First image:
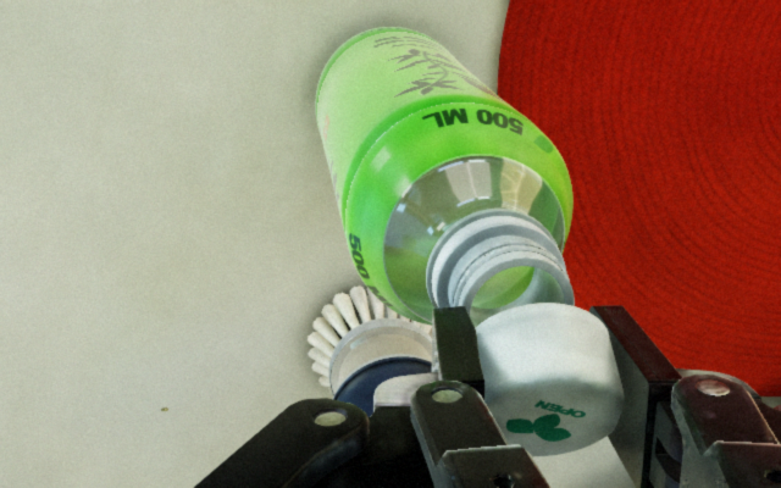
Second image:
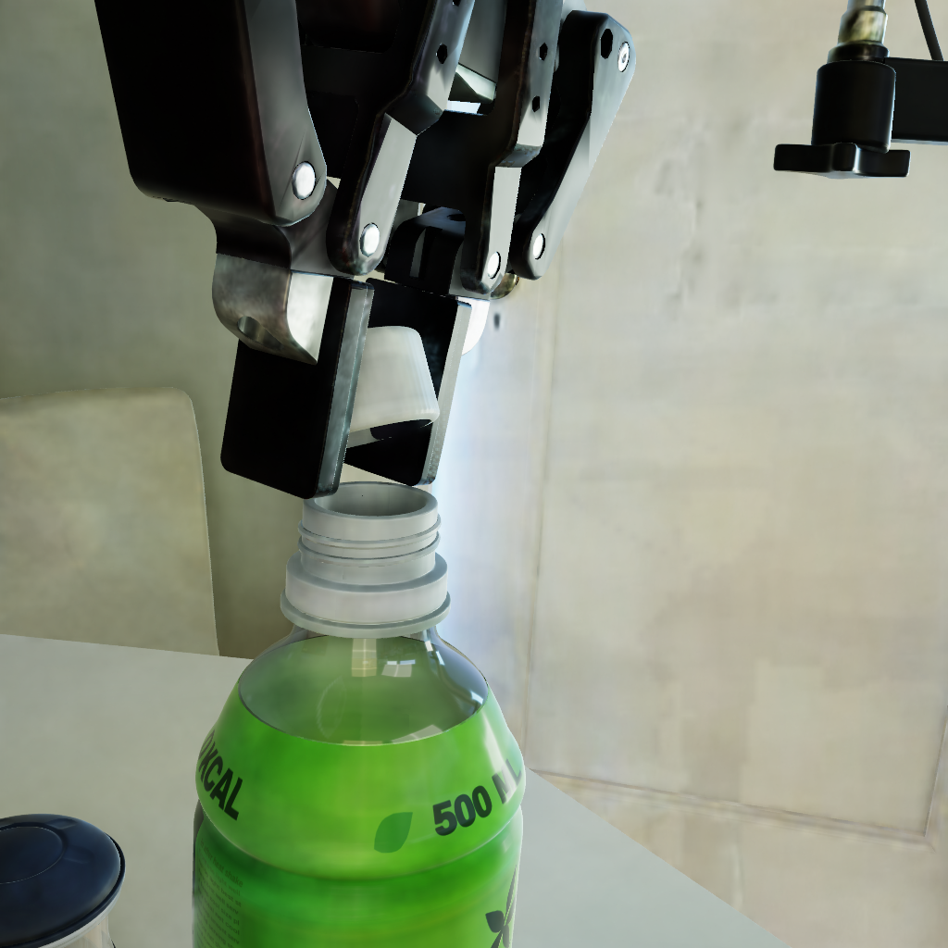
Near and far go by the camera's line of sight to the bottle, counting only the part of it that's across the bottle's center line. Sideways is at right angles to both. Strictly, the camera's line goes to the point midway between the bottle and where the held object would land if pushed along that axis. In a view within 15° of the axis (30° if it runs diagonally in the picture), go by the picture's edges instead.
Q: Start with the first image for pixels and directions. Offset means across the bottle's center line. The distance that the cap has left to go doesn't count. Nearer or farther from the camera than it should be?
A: farther
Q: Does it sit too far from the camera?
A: Yes.
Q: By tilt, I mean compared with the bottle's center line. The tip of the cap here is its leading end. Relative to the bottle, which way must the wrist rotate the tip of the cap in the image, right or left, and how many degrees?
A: Left, 17 degrees
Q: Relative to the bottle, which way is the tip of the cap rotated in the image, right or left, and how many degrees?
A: Right, 17 degrees
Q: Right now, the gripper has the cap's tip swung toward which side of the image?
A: Right
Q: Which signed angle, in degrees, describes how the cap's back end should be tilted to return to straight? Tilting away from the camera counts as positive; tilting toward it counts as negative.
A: -18°
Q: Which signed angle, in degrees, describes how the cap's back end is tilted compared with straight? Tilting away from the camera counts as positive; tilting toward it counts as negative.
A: +18°
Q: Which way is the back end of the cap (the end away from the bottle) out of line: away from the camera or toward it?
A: Away from the camera
